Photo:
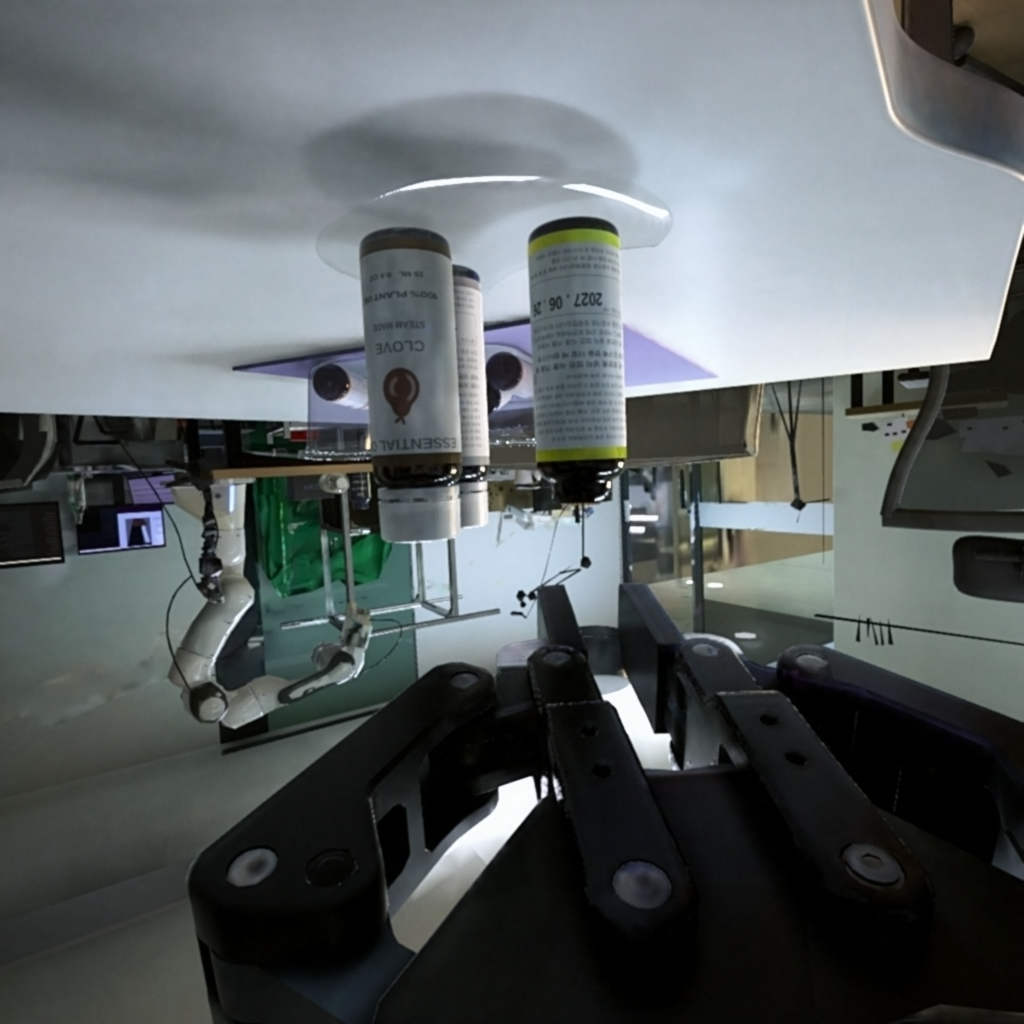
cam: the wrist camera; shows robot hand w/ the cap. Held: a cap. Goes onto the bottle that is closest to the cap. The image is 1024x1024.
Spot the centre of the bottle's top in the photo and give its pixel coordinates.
(582, 501)

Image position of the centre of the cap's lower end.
(586, 638)

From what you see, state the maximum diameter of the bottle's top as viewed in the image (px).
60

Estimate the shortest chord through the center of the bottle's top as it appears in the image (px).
4

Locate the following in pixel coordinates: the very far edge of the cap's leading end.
(589, 650)

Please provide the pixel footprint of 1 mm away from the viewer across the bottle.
0.2

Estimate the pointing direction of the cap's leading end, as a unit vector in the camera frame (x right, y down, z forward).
[-0.05, -0.86, 0.51]

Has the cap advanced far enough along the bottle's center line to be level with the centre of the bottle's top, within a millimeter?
No

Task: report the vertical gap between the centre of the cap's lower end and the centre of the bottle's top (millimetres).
39.3

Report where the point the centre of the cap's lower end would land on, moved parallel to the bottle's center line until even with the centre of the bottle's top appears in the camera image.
(581, 499)

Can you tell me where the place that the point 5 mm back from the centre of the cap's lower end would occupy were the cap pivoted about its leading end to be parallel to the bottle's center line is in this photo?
(587, 655)

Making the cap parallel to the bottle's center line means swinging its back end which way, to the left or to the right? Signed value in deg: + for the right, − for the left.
-4

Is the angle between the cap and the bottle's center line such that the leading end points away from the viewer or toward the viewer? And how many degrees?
35° away

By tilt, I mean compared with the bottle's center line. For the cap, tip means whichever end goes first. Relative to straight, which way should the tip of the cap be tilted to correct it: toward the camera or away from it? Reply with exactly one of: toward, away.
toward

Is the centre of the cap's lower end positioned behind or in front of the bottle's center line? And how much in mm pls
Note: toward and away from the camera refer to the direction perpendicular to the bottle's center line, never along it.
Can't tell exactly from this view: probably between 7.0 mm in front and 10.0 mm behind. A closer look or another angle would help.
